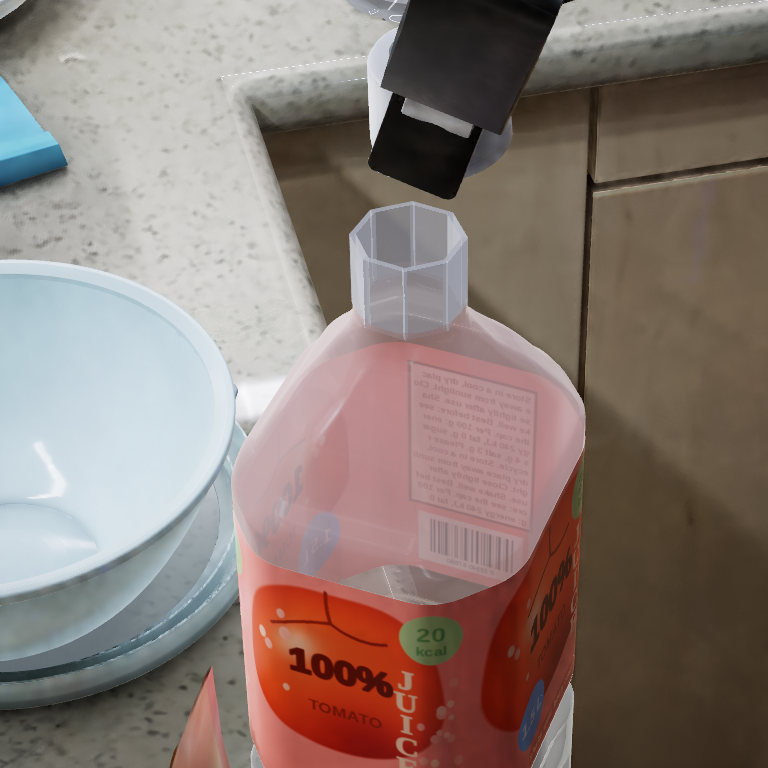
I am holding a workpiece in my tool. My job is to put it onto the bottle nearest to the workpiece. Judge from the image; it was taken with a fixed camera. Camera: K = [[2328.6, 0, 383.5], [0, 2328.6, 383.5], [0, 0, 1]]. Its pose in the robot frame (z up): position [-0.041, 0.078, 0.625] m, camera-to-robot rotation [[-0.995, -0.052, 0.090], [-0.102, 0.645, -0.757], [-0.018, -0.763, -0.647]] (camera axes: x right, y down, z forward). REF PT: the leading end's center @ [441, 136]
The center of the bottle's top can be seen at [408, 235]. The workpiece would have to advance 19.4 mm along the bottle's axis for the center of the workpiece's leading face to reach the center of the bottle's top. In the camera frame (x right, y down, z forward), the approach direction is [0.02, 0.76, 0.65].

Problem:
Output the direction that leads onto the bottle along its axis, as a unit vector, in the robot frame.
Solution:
[0.00, 0.00, -1.00]
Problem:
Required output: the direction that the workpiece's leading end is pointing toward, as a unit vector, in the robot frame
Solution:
[-0.08, -0.09, -0.99]
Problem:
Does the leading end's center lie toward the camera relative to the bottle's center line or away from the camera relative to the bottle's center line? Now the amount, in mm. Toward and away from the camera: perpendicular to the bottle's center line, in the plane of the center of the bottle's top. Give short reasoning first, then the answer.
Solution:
Leading end at [441, 136], bottle at [408, 235]
Gap along the axis ≈ 19.4 mm
Pushed straight on, it lands at [442, 205]
Its miss has a component of 29.9 px away from the camera
Scale that way ≈ 2.54 px/mm
Offset = 29.9 / 2.54 = 11.8 mm
=> Away, 11.8 mm
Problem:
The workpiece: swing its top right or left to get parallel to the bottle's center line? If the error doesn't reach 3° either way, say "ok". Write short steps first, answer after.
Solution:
Leading end at [441, 136]
10 mm back along its center line: [437, 102]
If it were straight, that would be at [441, 100]
The difference has a component of 3.9 px left
At about 4.4 px/mm, that's 3.9 / 4.4 = 0.9 mm
Its top leans asin(0.9 / 10) = 5° that way, so its leading end points right
=> Right
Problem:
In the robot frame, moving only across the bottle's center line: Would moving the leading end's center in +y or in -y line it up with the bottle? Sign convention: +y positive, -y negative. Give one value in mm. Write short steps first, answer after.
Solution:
Move right ≈ -7.9 mm, along [-1.00, -0.09, 0.00]
Move away from the camera ≈ -11.7 mm, along [0.09, -1.00, 0.00]
y: -7.9 × -0.09 + -11.7 × -1.0 = 12.4 mm
=> 12.4
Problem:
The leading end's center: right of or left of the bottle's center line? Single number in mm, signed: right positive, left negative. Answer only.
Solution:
7.9
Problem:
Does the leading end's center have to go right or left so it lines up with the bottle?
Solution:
Left
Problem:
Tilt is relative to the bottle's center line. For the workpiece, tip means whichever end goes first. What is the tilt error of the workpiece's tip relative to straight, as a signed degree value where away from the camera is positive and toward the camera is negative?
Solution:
+5°
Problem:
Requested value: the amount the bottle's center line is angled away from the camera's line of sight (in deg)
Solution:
53°
